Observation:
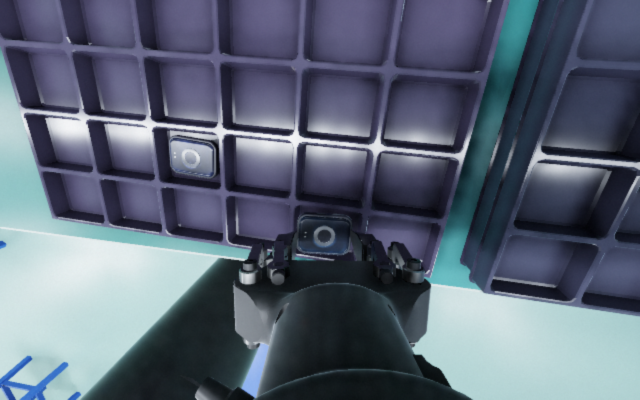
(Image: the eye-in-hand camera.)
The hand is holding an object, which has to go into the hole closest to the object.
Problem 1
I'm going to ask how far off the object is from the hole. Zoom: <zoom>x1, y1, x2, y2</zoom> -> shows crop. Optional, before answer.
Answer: <zoom>270, 180, 390, 300</zoom>
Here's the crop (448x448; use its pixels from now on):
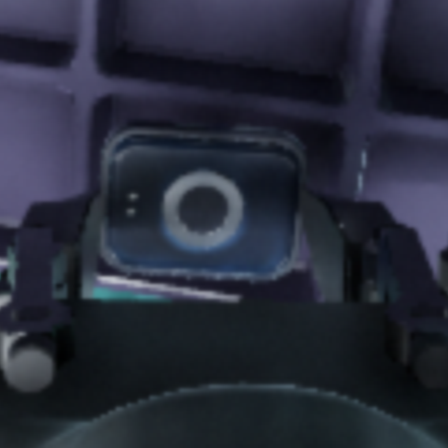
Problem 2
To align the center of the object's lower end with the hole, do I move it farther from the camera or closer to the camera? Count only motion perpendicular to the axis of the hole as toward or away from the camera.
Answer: Farther
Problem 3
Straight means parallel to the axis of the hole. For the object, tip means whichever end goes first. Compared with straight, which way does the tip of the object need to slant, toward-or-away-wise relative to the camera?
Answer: Toward the camera
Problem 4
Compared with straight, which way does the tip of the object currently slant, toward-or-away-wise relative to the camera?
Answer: Away from the camera
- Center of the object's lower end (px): [201, 194]
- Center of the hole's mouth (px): [208, 204]
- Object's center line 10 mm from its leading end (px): [203, 209]
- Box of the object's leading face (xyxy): [99, 117, 304, 268]
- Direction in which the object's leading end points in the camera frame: [-0.02, -0.22, 0.98]
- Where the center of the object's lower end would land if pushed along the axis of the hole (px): [205, 178]
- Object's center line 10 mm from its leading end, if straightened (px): [196, 212]
